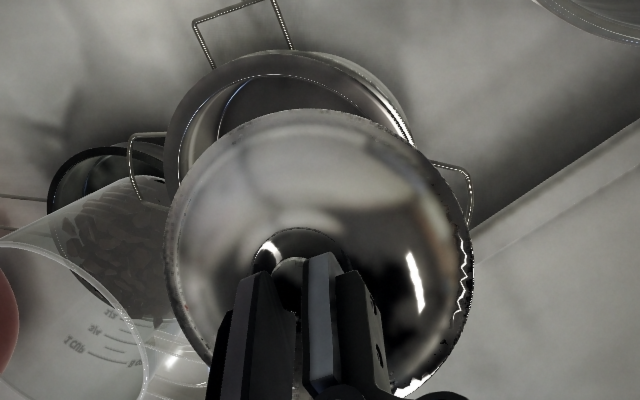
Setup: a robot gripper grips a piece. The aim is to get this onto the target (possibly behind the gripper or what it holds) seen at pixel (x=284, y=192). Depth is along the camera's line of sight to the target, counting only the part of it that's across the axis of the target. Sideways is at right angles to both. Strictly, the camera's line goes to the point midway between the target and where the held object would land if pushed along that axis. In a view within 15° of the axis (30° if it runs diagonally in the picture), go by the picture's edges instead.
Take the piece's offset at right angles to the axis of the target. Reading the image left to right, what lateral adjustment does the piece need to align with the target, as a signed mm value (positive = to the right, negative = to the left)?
-20.4 mm

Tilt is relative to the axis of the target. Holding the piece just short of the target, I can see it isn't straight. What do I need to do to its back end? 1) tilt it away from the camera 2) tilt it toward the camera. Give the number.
1

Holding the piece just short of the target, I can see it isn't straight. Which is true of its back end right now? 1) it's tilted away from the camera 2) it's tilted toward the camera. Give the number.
2

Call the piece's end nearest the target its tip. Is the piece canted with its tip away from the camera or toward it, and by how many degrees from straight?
Tip away from the camera, 17°
